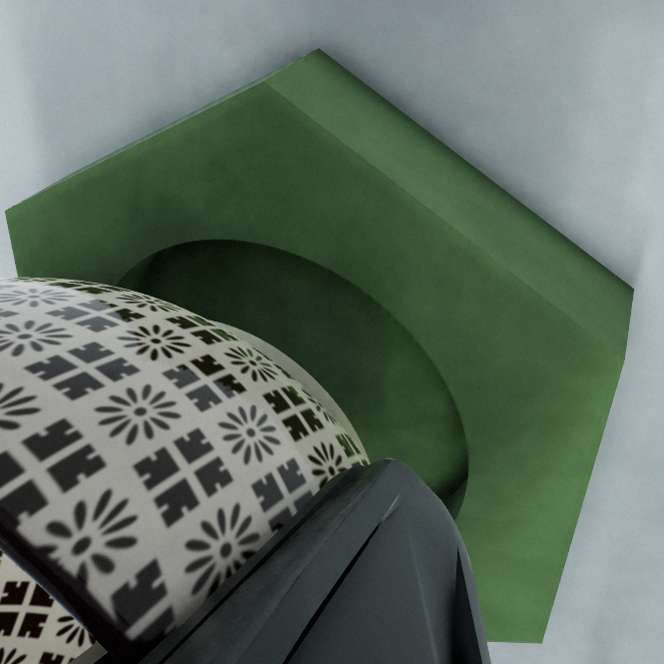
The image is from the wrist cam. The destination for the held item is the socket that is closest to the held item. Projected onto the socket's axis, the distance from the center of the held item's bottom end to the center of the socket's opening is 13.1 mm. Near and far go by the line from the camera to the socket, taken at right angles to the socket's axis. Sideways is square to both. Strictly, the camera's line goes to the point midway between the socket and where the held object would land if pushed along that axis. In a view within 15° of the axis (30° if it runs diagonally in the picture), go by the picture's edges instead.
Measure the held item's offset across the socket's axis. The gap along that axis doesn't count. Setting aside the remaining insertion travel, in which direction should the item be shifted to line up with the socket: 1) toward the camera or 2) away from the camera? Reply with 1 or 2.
2
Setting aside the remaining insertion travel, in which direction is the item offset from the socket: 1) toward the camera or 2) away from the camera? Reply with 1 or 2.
1
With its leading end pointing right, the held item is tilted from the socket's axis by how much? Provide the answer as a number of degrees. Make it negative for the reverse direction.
4
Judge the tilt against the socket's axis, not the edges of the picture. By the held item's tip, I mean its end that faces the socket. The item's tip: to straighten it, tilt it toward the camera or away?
Away, by 3°.
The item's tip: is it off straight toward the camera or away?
Toward, by 3°.
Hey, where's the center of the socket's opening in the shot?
[264, 423]
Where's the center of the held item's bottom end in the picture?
[237, 448]
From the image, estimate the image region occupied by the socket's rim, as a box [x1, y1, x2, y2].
[97, 239, 467, 575]
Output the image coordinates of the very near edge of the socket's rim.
[362, 289]
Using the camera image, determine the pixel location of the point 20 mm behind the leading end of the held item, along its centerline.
[168, 528]
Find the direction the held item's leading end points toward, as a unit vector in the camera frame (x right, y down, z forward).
[0.50, -0.45, 0.74]
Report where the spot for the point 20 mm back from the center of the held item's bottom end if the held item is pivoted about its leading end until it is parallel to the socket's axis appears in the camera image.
[177, 531]
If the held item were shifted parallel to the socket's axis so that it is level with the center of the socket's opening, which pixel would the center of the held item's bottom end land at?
[270, 404]
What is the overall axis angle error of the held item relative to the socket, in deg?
5°
